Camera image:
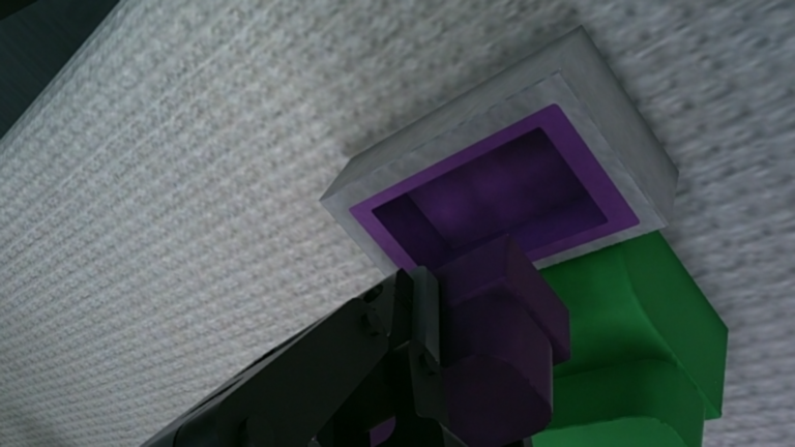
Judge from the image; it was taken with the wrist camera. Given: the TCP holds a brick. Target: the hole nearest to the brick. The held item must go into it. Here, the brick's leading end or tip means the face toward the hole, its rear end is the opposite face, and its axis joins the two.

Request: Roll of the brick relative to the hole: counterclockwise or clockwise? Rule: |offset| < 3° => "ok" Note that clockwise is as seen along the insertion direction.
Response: ok
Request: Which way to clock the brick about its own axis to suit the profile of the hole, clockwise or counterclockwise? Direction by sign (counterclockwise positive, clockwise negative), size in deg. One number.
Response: 2
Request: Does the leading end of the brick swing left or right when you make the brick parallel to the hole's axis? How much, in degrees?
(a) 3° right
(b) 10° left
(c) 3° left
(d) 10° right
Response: d
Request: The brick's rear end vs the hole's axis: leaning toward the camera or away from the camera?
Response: Toward
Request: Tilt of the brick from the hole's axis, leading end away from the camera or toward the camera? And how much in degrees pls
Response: 10° away
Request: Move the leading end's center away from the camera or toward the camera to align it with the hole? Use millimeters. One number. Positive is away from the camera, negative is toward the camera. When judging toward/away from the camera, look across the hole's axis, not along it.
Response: -15.4
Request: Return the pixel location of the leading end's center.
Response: (444, 318)
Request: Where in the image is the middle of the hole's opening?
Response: (480, 215)
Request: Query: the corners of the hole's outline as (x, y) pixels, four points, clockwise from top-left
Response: (369, 210), (540, 125), (609, 222), (434, 285)
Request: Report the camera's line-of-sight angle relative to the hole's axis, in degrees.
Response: 42
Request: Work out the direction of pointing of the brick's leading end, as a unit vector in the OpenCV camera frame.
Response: [0.17, -0.55, 0.82]
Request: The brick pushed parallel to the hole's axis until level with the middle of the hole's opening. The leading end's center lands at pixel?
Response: (475, 254)
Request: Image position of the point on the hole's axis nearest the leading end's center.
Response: (449, 279)
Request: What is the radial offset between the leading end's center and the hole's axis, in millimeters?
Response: 15.8
